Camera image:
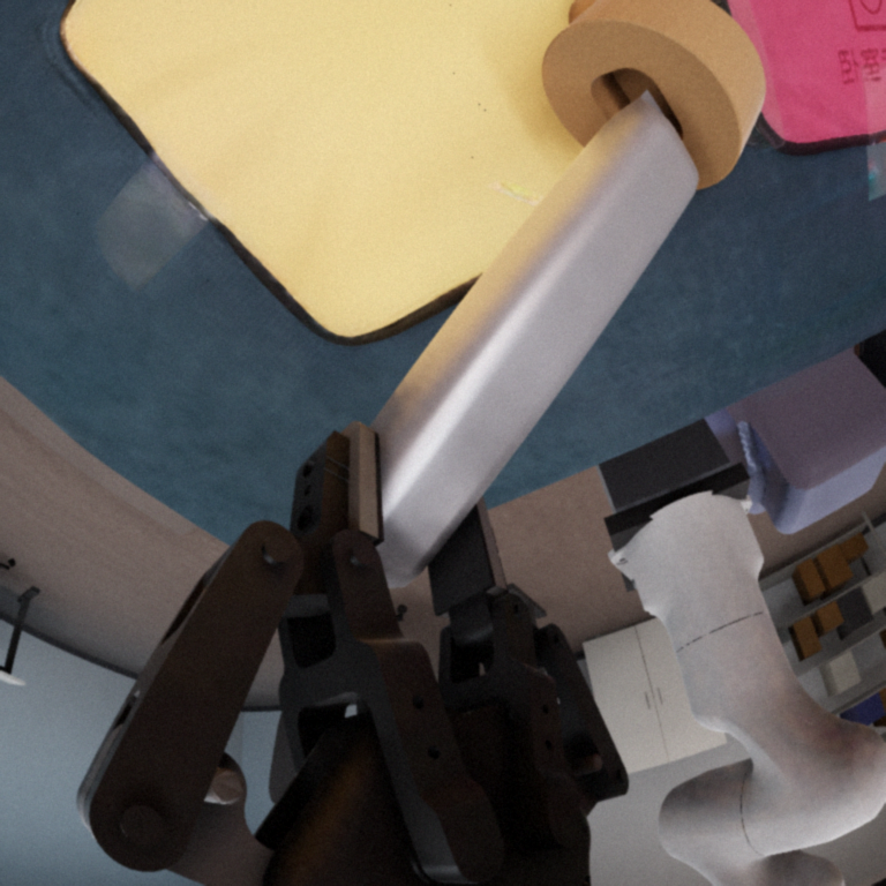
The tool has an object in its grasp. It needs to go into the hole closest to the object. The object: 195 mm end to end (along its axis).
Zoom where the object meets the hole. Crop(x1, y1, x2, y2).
crop(370, 10, 780, 420)
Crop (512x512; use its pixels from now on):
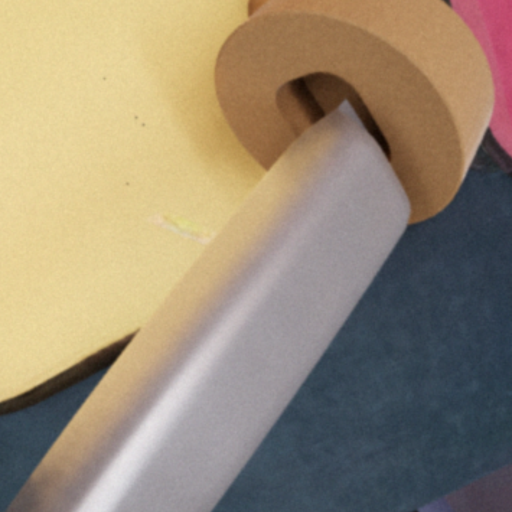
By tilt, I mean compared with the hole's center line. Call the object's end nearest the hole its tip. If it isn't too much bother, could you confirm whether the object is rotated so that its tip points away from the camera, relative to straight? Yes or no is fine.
No
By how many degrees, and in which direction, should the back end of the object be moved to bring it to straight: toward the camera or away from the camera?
3°, toward the camera
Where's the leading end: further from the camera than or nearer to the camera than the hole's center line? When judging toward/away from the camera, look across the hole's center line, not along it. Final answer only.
Nearer
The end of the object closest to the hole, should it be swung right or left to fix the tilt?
It should be swung left.
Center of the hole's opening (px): (332, 127)
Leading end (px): (377, 148)
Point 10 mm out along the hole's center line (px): (320, 144)
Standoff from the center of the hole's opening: 2.9 mm
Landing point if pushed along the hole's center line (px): (380, 143)
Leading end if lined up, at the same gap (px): (329, 132)
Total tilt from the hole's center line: 4°
